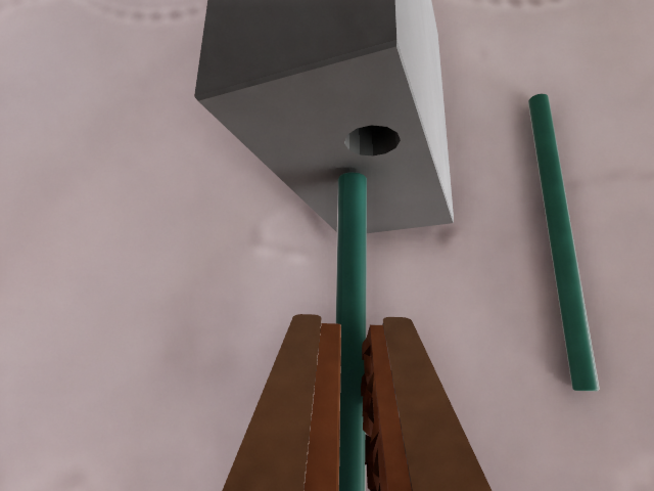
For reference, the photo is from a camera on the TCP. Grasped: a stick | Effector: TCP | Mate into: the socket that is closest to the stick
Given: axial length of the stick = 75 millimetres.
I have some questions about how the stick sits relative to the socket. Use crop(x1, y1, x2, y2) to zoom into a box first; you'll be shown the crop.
crop(190, 50, 500, 360)
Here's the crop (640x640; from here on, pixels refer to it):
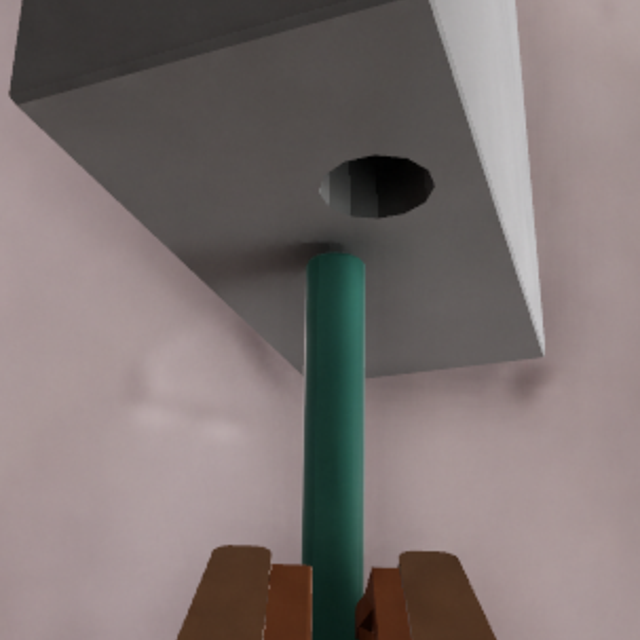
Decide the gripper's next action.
Tilt the stick's tail end 6° to the near side, pivoting on its leading end. Move the stick 3.3 mm right and 9.4 mm to the near side. Then push it straight in.
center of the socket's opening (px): (376, 188)
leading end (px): (335, 261)
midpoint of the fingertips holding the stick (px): (332, 633)
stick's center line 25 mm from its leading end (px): (332, 559)
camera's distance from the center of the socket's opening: 6.9 cm
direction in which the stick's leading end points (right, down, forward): [0.02, -0.98, 0.22]
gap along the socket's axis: 1.1 mm
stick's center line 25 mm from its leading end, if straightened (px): (336, 555)
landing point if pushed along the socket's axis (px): (335, 250)
